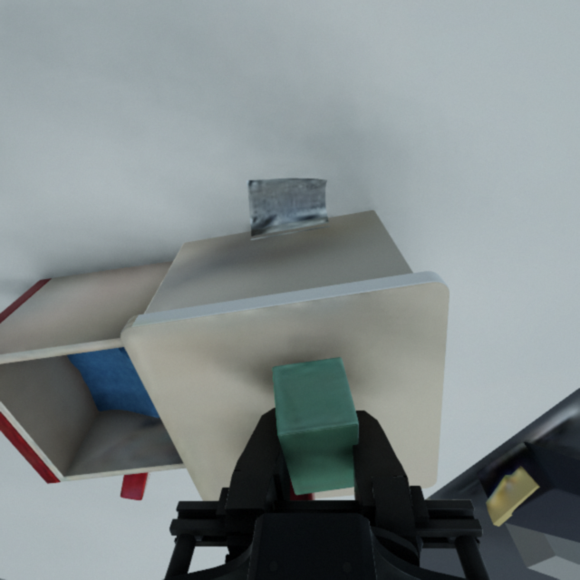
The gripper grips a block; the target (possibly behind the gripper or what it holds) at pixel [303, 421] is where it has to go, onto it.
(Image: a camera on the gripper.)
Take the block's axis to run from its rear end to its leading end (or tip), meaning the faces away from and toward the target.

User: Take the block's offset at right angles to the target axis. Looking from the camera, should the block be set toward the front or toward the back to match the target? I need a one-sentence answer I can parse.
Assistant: It should be set toward the back.
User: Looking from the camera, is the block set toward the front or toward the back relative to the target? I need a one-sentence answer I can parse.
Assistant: It is set toward the front.
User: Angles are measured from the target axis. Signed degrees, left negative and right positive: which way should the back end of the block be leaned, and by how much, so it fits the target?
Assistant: -4°
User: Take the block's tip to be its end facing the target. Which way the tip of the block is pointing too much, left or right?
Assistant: It points too much to the left.
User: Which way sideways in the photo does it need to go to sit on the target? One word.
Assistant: left
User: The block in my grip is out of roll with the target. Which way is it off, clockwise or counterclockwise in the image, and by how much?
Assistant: Clockwise, by 2°.
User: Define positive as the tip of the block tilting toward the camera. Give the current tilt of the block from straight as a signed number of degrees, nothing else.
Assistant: 10
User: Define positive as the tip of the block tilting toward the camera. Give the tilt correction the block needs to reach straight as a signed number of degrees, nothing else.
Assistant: -10
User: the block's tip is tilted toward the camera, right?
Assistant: yes
